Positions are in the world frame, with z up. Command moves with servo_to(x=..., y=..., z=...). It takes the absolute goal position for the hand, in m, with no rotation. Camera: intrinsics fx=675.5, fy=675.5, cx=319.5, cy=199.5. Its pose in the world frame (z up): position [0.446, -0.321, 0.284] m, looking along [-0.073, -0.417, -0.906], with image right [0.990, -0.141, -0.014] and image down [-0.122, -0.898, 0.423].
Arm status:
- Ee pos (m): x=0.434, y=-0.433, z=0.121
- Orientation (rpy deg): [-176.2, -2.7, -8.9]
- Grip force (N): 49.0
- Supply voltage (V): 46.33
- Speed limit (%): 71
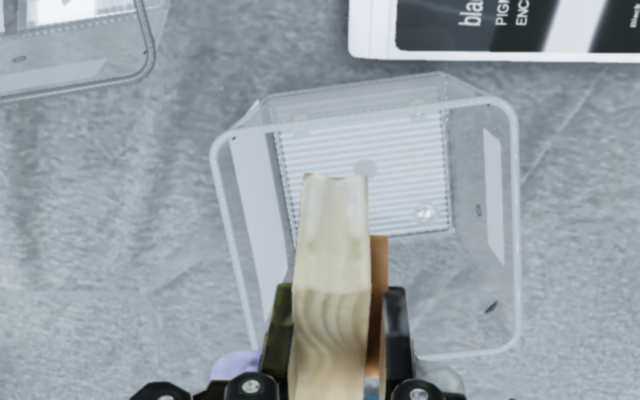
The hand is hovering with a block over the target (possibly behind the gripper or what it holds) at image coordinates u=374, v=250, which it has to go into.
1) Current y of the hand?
-0.433 m
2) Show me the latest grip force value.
49.0 N
